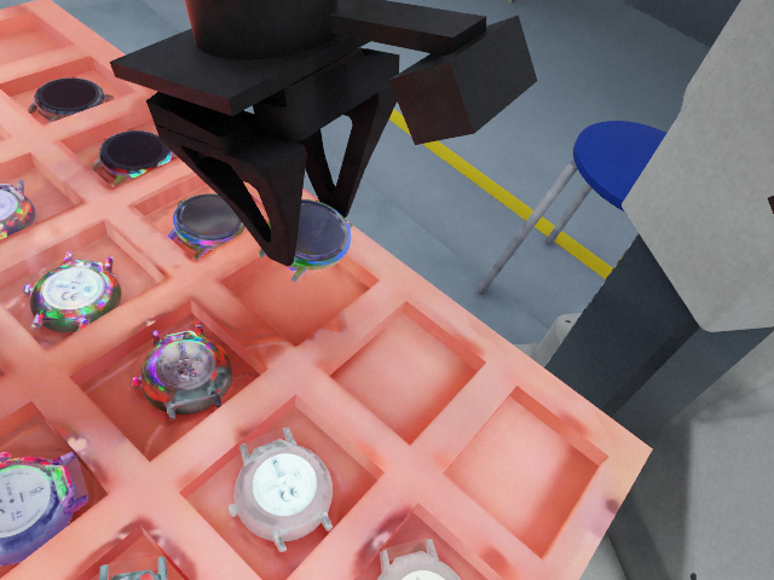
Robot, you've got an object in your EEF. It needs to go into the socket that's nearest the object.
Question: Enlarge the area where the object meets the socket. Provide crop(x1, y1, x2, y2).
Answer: crop(80, 150, 400, 470)
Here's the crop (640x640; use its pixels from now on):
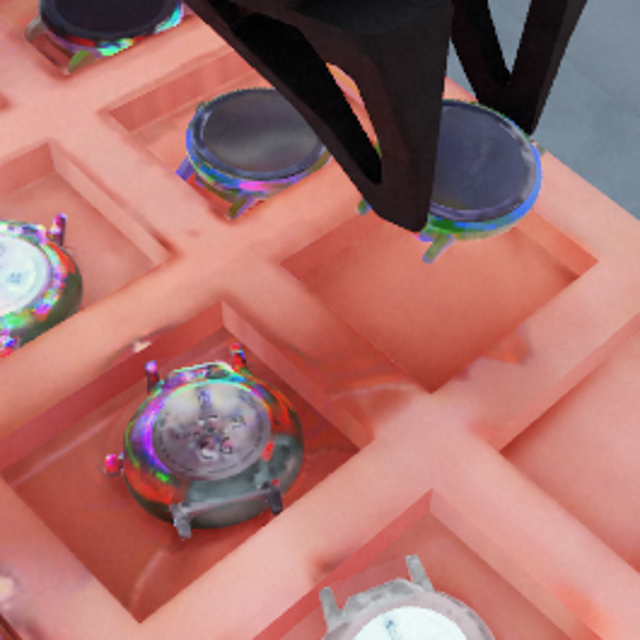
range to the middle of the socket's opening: 33.2 cm
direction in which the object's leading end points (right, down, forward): [-0.27, 0.55, 0.79]
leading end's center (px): [453, 185]
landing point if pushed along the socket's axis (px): [445, 264]
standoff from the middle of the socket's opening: 32 mm
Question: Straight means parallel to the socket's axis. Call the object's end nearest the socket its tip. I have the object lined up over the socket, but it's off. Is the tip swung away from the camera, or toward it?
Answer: Away from the camera.
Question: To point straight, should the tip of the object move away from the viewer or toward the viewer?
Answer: toward
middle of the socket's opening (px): [444, 262]
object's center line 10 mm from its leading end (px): [460, 161]
